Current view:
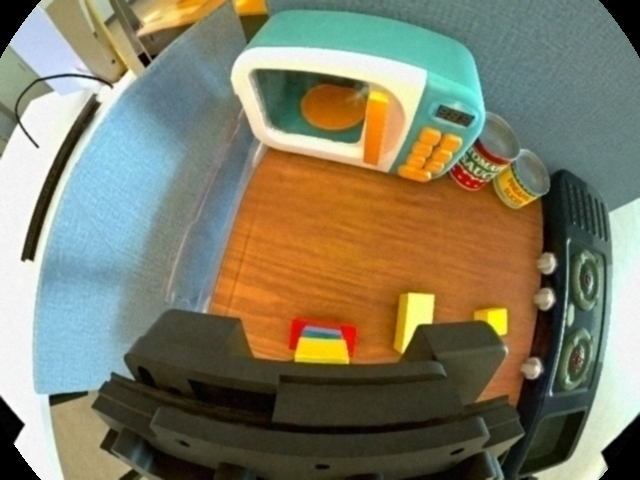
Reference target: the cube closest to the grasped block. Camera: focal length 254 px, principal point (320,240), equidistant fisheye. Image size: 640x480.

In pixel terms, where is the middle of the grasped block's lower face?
(320,357)
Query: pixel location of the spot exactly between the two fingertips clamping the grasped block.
(318,365)
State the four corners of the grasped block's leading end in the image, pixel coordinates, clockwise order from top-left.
(298,336), (345,339), (341,376), (297,374)
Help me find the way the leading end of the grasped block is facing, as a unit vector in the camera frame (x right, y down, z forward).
[0.01, 0.02, 1.00]
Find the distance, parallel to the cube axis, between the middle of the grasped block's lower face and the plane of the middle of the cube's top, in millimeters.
Can't tell exactly from nearly end-on: probably 0 to 14 mm. A side view would help.
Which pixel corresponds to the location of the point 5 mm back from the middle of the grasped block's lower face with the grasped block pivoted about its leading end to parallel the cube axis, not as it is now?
(320,359)
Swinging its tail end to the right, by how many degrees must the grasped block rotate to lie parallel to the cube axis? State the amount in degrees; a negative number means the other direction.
0
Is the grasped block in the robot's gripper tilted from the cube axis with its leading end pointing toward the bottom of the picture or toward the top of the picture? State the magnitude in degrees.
Up, 12 degrees
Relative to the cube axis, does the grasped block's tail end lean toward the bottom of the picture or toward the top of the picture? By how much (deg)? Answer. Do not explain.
Down, 12 degrees
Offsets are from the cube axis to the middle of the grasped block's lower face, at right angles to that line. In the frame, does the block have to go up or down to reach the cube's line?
It has to go up in the frame.
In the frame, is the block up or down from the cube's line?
It's down from the line in the frame.
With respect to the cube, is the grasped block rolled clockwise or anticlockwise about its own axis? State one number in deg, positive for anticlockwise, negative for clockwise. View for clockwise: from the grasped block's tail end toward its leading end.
4
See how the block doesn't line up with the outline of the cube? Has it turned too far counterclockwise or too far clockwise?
counterclockwise
